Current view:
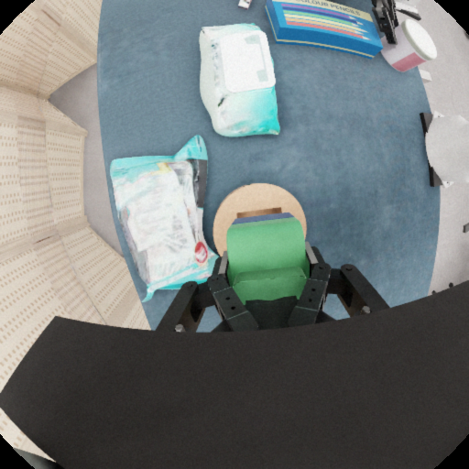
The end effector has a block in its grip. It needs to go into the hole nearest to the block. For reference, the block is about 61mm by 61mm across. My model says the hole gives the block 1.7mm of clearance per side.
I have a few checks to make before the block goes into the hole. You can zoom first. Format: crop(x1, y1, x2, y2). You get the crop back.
crop(200, 170, 340, 310)
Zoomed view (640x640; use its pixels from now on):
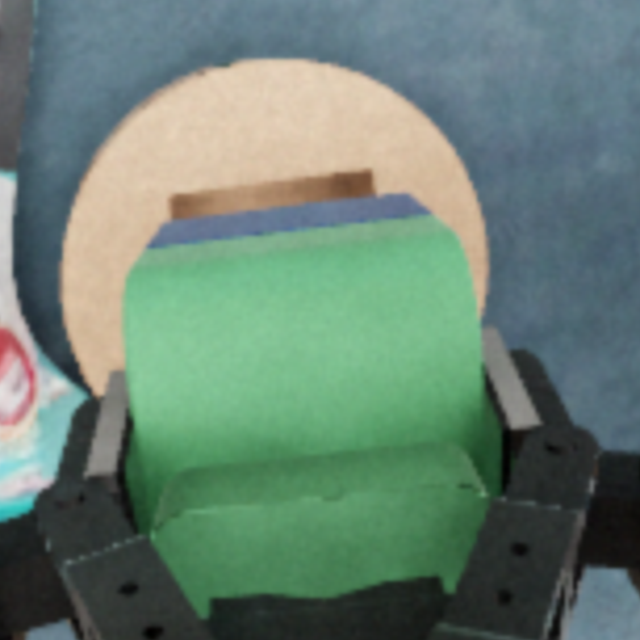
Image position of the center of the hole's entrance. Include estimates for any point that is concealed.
[282, 283]
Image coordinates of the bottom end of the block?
[300, 328]
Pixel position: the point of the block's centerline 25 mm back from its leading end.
[303, 356]
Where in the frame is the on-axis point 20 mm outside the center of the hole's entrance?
[294, 299]
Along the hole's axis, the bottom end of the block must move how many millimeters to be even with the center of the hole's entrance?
Can't tell exactly from this far: probably 40 to 72 mm. A closer look would settle it.
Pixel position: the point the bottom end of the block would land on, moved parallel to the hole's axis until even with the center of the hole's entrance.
[260, 269]
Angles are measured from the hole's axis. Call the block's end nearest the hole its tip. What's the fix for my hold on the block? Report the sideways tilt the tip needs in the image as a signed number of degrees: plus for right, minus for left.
-9°
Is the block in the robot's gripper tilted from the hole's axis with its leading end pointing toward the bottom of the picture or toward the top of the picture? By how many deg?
1 degree down
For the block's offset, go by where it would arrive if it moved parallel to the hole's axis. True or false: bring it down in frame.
True
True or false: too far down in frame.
False
